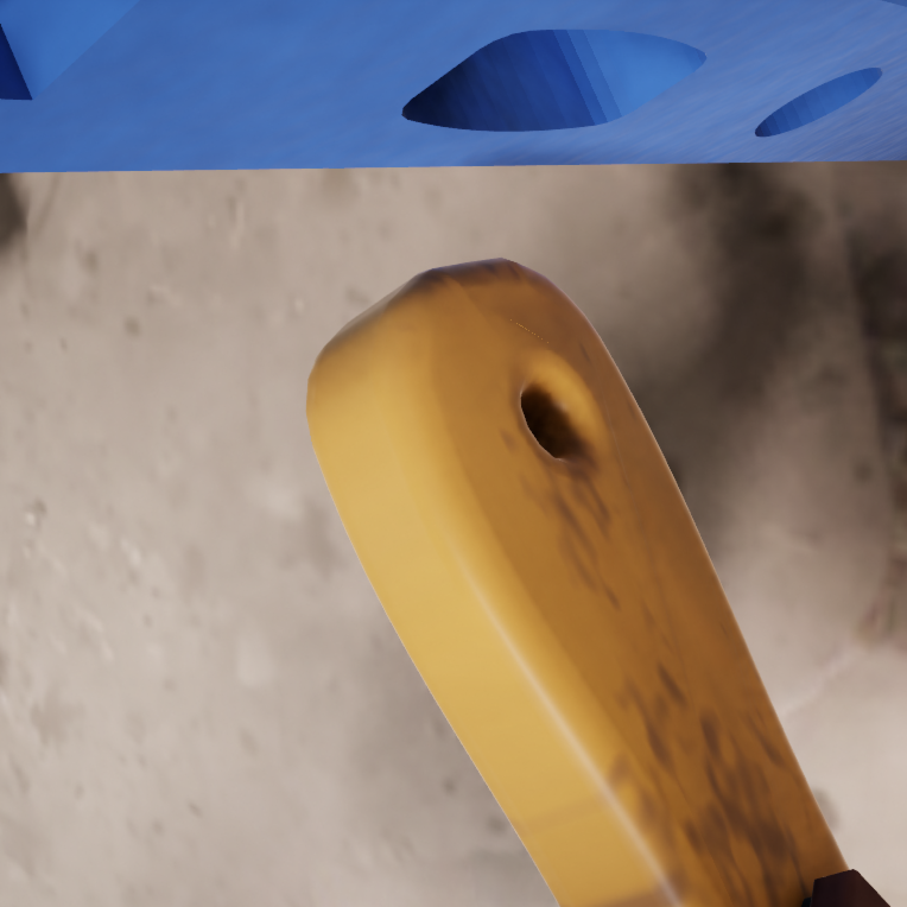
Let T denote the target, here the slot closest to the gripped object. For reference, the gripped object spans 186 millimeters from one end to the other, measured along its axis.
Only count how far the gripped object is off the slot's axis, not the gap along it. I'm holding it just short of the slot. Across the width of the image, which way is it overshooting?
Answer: To the left.
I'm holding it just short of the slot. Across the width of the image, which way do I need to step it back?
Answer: To the right.
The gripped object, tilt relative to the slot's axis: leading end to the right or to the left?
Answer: Left
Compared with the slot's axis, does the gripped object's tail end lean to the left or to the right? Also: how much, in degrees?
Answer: 3° right
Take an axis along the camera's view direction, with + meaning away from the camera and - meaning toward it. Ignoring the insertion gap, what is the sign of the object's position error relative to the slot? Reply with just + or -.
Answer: +
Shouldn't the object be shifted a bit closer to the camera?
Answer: Yes
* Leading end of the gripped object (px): (418, 291)
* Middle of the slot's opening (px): (567, 84)
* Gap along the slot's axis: 11.7 mm
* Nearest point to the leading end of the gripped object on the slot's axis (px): (617, 196)
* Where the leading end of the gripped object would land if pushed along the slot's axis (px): (370, 180)
